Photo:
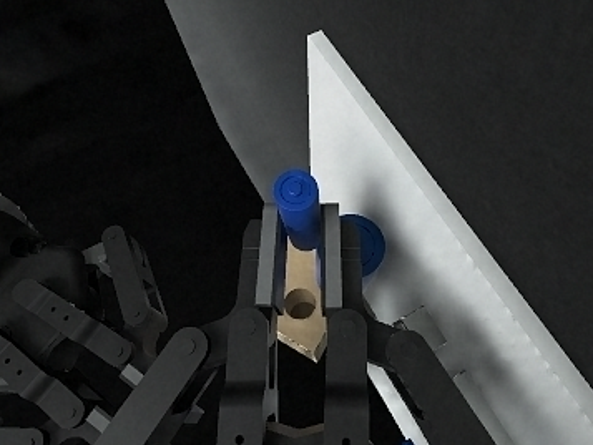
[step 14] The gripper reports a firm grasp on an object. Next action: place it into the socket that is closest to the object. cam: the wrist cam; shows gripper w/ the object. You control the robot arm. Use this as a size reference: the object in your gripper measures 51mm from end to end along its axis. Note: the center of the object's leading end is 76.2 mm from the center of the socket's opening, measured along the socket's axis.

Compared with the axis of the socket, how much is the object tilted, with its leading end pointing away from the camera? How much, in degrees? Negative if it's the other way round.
+9
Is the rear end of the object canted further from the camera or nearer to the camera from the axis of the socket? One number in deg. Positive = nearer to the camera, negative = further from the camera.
+9
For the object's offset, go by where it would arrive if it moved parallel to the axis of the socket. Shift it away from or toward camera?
Toward
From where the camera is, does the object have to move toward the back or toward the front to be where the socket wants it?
front
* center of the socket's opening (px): [300, 303]
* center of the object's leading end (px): [305, 236]
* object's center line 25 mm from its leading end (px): [301, 216]
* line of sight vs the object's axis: 17°
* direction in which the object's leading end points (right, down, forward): [0.06, 0.29, 0.96]
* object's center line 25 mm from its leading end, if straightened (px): [300, 207]
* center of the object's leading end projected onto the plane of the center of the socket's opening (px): [315, 290]
